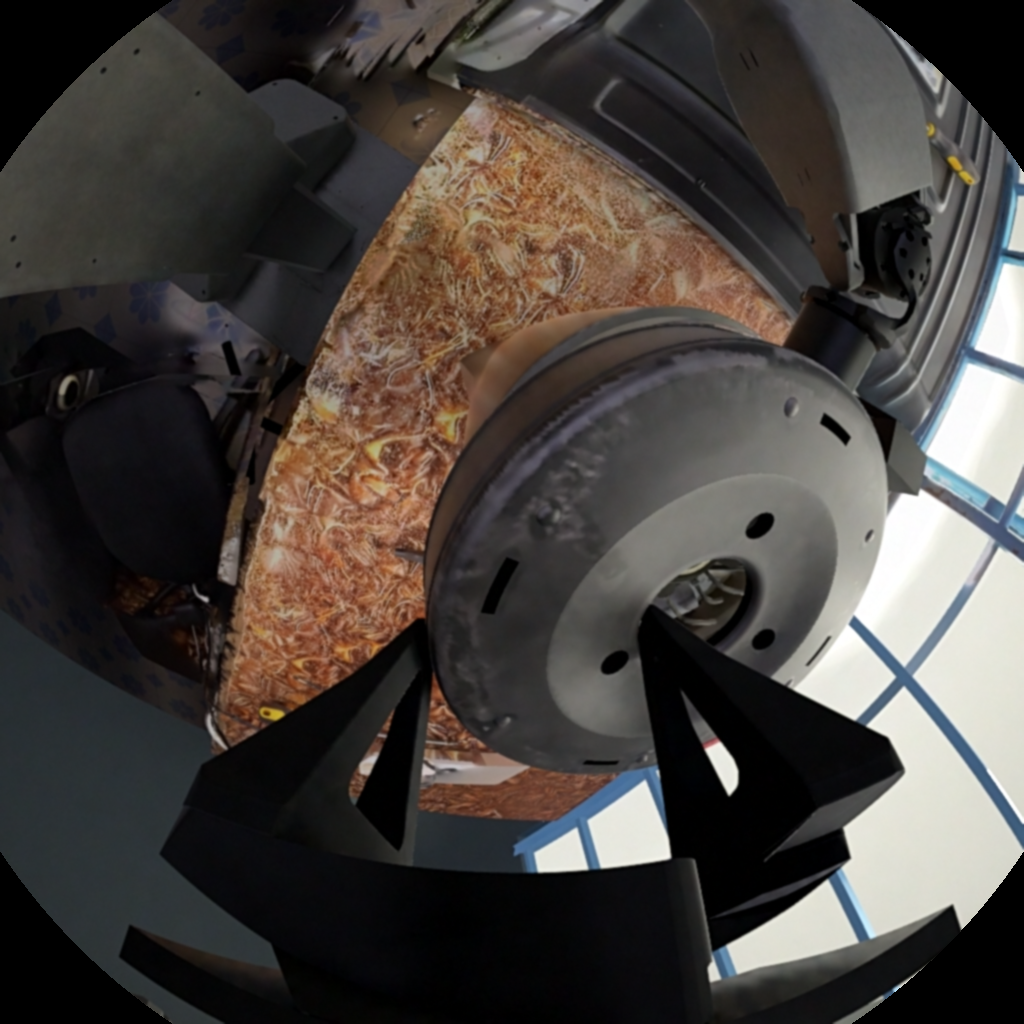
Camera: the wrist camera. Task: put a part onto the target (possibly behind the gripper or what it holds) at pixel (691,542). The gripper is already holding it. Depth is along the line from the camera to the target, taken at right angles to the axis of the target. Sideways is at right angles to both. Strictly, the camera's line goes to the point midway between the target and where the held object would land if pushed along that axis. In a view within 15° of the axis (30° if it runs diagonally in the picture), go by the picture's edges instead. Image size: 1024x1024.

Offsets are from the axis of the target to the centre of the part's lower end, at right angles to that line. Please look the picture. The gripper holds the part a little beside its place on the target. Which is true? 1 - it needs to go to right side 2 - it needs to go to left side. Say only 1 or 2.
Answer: 1

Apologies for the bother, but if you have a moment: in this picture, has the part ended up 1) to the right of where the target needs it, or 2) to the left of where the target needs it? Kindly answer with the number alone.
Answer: 2

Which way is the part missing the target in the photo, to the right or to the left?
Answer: It's missing it to the left.
